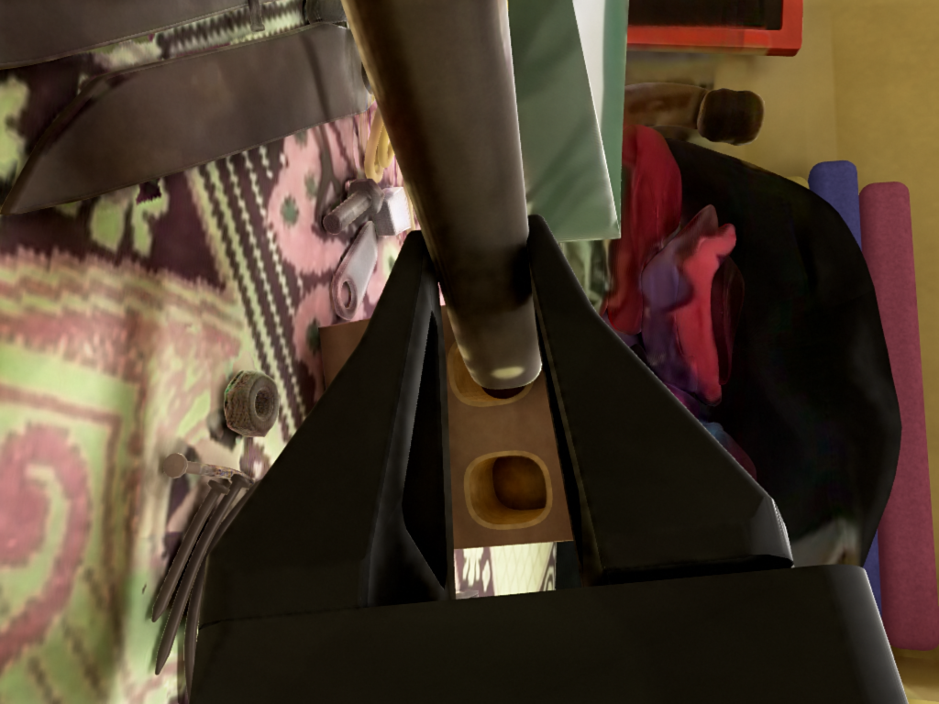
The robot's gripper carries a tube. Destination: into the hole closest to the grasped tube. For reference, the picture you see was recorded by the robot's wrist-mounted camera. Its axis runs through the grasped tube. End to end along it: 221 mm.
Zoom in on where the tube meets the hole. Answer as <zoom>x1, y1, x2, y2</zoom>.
<zoom>350, 210, 650, 510</zoom>
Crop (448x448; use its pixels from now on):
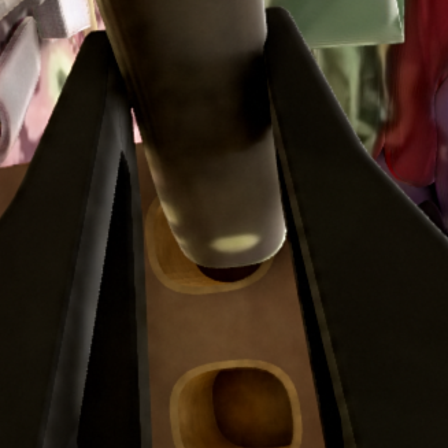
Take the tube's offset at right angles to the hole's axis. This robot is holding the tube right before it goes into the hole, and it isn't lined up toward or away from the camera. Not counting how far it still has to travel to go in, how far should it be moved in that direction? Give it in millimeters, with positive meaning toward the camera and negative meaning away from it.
-5 mm
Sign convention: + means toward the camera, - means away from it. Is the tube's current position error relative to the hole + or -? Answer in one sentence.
The error is +.
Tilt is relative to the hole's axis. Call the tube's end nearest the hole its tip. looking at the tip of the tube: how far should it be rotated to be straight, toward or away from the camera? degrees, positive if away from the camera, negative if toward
-10°
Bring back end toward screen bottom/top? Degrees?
Toward screen bottom, 19°
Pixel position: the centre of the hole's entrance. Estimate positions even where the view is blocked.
(209, 235)
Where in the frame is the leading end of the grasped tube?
(231, 226)
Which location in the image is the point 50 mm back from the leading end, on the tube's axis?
(203, 96)
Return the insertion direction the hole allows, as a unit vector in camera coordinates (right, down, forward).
[0.30, 0.02, 0.95]
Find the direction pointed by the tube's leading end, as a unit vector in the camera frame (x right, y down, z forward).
[0.12, 0.35, 0.93]
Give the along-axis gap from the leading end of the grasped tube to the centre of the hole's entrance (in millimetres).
3 mm
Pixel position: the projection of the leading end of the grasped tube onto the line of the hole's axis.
(204, 235)
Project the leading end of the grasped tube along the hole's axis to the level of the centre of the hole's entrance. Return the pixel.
(236, 226)
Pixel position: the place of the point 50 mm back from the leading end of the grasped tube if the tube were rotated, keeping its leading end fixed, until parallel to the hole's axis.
(131, 221)
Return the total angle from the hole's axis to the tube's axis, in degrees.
22°
